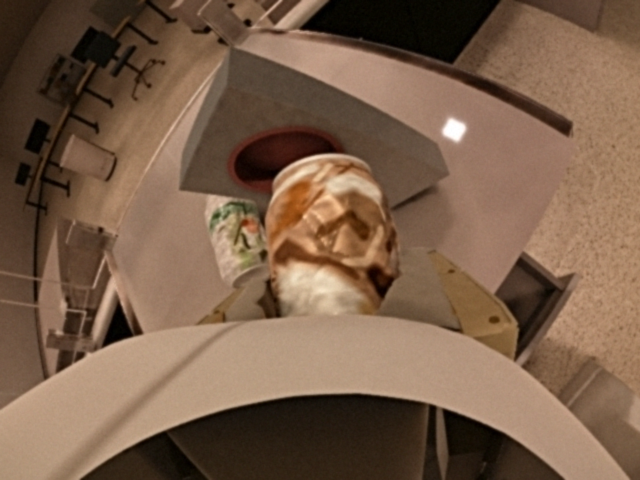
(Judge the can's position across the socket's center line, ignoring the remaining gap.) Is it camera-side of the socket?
Yes.
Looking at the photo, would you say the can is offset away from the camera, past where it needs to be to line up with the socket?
No
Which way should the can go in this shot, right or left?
It should go left.
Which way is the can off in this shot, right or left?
It's off to the right.
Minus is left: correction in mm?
-19 mm
